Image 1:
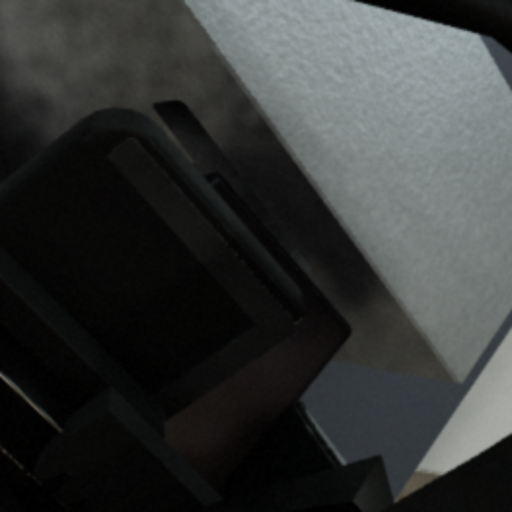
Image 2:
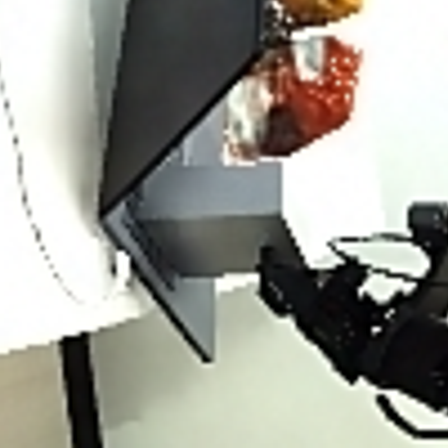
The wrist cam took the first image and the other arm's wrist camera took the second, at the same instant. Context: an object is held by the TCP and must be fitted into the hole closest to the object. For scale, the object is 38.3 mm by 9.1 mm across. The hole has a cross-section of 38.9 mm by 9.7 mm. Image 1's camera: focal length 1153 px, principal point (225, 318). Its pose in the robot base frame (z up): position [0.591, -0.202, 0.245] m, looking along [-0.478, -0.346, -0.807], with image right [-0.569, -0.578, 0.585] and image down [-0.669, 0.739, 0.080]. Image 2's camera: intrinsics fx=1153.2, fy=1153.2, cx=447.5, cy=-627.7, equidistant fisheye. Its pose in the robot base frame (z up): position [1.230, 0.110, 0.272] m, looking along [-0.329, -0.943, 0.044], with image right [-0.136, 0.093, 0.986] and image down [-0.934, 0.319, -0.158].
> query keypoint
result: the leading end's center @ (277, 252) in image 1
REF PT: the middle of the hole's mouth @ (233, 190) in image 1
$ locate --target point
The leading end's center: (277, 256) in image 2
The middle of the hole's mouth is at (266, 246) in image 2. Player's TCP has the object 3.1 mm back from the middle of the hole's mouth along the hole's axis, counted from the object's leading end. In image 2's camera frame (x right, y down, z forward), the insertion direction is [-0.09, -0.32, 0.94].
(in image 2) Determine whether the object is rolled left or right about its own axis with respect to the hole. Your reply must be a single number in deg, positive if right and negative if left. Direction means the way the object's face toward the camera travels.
-6

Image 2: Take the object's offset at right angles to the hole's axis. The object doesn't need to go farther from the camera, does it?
No, it doesn't.

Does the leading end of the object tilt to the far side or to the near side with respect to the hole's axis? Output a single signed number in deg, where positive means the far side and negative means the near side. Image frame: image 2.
-1

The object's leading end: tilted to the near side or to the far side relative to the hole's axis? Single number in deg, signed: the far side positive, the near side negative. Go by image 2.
-1

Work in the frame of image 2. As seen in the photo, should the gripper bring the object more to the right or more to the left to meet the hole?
It should bring it more to the left.

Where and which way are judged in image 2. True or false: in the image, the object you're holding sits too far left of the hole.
False

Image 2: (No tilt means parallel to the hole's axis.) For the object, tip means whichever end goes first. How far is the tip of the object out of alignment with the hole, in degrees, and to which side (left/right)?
4 degrees, right
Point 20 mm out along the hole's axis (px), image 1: (161, 277)
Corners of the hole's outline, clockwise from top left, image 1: (148, 103), (182, 99), (314, 272), (278, 269)
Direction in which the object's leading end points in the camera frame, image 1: [0.62, -0.73, 0.29]
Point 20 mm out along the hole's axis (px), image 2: (266, 270)
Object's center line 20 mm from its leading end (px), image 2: (275, 281)
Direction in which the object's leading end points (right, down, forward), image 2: [-0.03, -0.33, 0.95]
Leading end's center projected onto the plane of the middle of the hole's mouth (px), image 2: (277, 253)
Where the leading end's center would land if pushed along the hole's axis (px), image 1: (287, 238)

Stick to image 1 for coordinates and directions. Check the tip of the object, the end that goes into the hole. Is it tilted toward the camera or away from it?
Toward the camera

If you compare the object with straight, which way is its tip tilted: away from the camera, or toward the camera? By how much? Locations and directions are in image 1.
Toward the camera, 3 degrees
